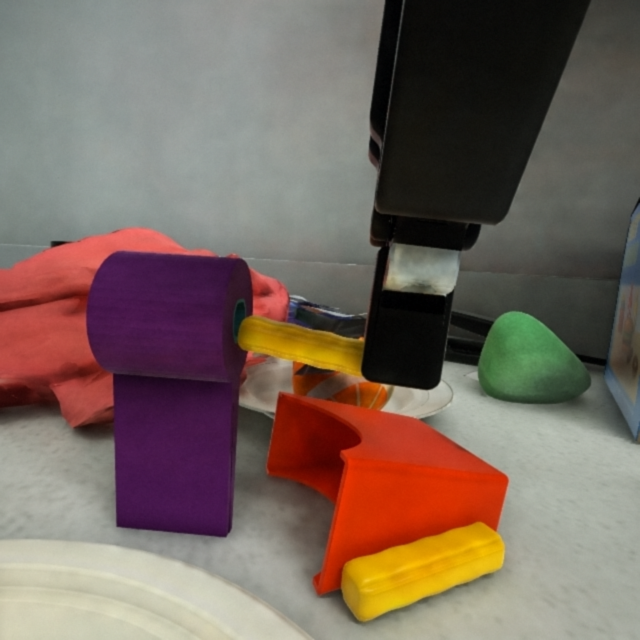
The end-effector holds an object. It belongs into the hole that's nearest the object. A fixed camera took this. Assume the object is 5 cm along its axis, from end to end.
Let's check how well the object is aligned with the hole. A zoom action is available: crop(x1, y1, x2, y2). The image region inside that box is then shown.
crop(200, 240, 380, 420)
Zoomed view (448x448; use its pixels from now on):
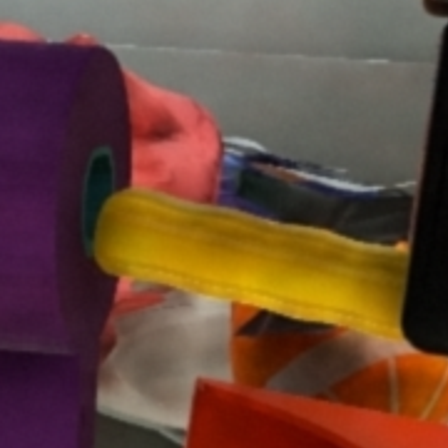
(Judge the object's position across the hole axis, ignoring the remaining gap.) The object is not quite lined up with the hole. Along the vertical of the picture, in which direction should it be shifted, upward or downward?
Upward
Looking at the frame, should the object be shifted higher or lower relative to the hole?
Higher
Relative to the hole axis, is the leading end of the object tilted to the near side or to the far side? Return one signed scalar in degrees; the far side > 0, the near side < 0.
2
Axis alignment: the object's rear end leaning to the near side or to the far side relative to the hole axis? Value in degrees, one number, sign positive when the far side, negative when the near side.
-2
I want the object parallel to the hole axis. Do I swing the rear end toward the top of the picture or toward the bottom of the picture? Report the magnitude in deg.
9° up
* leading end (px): [105, 224]
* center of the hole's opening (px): [99, 200]
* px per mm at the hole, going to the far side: 1.9
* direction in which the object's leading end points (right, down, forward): [-0.97, -0.23, 0.08]
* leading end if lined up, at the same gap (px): [110, 201]
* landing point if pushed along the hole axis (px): [93, 223]
